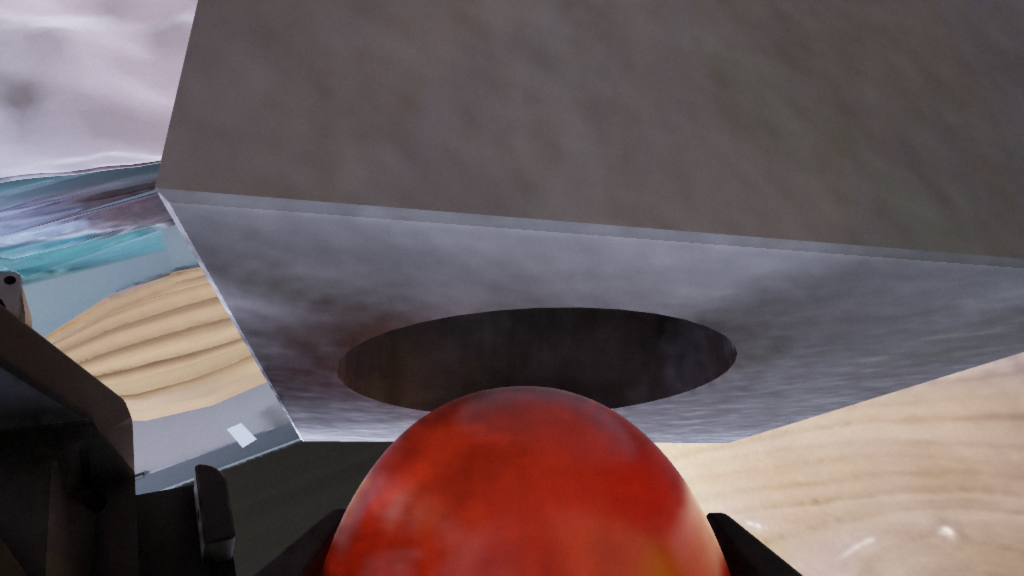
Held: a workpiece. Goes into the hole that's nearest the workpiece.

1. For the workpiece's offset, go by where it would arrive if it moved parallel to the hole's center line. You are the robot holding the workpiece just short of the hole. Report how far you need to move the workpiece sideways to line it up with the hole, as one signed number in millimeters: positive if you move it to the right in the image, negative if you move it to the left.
+3.0 mm
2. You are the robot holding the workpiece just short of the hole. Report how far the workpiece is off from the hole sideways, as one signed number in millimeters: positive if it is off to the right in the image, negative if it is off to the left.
-3.0 mm
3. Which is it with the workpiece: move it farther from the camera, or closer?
Move it farther from the camera, 2.6 mm.
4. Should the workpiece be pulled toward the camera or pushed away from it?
pushed
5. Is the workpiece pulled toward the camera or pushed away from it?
pulled
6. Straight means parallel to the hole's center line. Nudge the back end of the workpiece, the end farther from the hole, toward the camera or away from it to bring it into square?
Toward the camera
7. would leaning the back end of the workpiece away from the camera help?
no
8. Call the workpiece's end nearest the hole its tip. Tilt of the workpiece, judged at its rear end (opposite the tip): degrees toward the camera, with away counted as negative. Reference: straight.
-5°
